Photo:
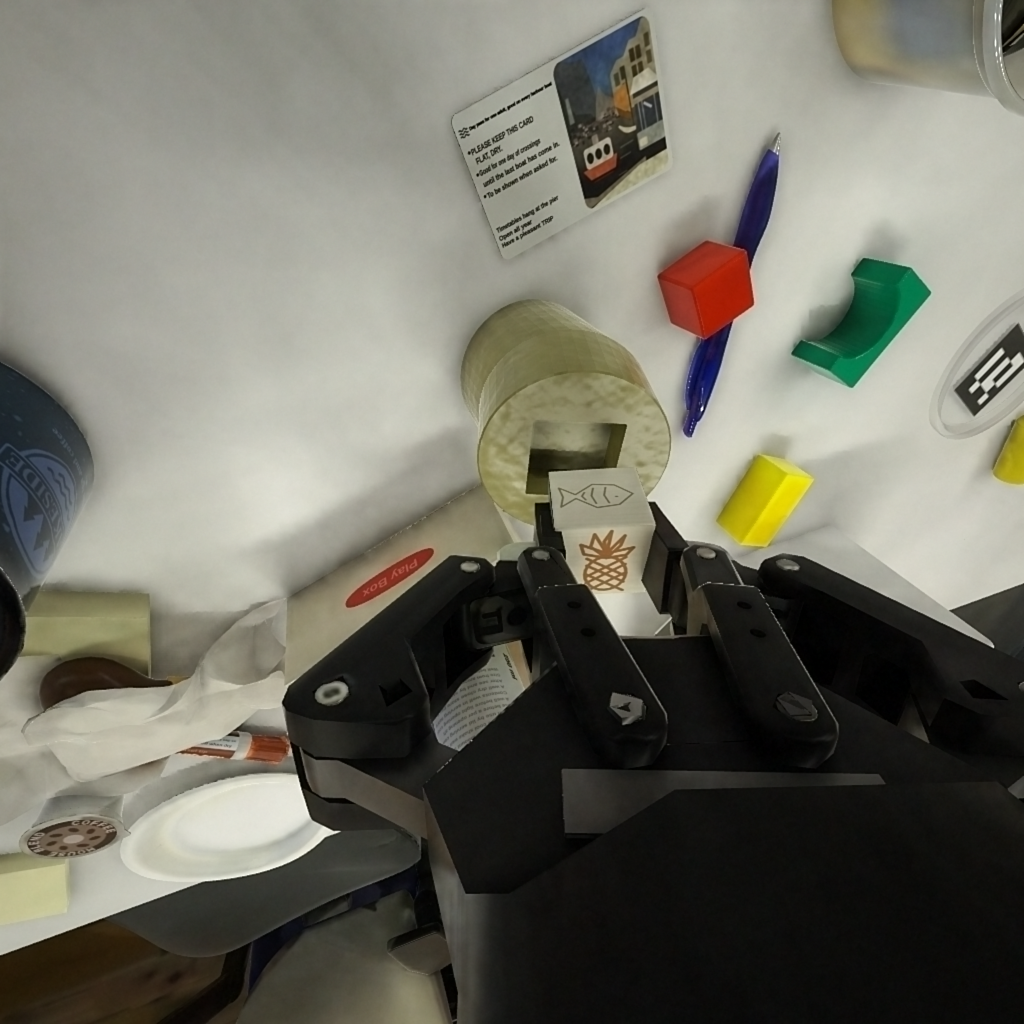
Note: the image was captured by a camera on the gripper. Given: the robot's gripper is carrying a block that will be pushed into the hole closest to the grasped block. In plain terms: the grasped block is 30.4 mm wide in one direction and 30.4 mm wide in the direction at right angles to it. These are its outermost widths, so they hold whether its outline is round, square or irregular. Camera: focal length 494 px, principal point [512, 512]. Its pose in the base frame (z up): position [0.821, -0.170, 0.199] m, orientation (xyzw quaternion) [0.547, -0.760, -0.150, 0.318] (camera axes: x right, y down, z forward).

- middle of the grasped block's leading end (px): [590, 503]
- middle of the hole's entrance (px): [573, 461]
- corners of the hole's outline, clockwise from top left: [533, 419], [627, 423], [609, 497], [525, 494]
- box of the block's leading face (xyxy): [547, 465, 636, 536]
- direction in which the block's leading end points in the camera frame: [-0.01, -0.62, 0.78]
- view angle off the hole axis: 36°
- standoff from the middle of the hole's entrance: 23 mm
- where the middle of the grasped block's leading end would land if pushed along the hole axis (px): [581, 466]
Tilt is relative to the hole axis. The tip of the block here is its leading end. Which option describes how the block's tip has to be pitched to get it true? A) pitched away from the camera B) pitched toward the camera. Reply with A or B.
B
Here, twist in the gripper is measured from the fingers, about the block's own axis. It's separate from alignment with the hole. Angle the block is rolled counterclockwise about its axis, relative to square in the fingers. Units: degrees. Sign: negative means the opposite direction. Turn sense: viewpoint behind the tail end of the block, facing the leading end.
+5
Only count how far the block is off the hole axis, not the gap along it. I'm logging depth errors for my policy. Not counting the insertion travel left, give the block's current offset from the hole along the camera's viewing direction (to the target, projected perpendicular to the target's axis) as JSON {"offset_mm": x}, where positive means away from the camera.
{"offset_mm": 3}
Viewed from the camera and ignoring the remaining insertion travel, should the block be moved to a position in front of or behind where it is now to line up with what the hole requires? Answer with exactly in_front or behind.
in_front
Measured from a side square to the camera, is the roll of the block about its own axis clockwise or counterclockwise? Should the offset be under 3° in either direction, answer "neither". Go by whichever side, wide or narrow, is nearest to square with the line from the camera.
clockwise
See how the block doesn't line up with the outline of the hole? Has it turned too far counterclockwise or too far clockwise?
counterclockwise
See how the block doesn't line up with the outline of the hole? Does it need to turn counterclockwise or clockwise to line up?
clockwise
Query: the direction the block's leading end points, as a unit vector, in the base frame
[-0.05, -0.31, -0.95]
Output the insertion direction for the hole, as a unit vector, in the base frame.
[0.01, -0.30, -0.95]
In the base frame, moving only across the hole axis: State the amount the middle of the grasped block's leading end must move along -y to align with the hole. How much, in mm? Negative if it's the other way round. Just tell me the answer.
-3
